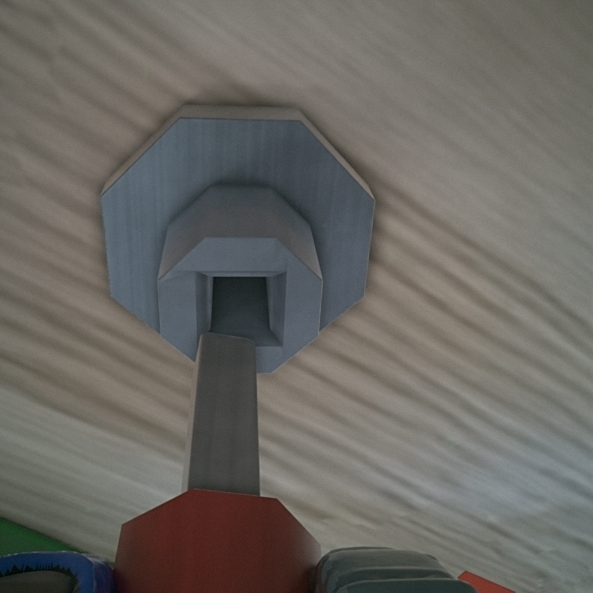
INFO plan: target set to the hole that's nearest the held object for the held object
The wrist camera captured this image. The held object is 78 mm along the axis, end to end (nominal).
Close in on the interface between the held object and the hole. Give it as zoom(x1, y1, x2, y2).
zoom(80, 250, 390, 560)
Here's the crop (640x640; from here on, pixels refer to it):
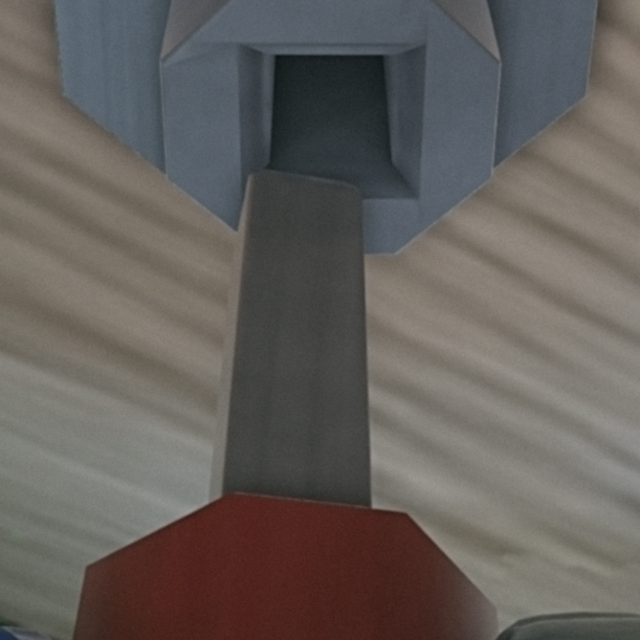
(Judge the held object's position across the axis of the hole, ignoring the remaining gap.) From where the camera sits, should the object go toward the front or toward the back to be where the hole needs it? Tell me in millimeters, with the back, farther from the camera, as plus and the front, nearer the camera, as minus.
-2.7 mm
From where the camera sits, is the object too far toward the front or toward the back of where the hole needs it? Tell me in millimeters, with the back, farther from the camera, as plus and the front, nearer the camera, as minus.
+2.7 mm
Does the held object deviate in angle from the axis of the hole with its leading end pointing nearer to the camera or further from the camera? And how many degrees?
Nearer, 1 degree
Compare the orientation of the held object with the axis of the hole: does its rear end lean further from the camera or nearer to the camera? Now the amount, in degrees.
Further, 1 degree
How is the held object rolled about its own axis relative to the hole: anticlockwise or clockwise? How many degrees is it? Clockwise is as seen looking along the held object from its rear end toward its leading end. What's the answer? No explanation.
Clockwise, 11 degrees
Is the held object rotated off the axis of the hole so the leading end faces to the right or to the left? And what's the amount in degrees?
0 degrees
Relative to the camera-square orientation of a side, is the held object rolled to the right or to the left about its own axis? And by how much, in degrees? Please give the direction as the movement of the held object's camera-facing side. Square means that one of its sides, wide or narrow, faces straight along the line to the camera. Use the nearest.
Right, 9 degrees
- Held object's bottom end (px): (297,208)
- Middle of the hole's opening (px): (331,123)
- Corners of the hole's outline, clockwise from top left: (245,49), (418,50), (411,192), (249,192)
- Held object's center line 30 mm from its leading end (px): (284,558)
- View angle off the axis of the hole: 31 degrees
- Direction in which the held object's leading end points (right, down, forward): [-0.07, -0.52, 0.85]
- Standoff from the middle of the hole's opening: 6.9 mm
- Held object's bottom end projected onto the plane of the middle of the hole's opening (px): (298,154)
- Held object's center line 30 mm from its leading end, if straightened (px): (289,552)
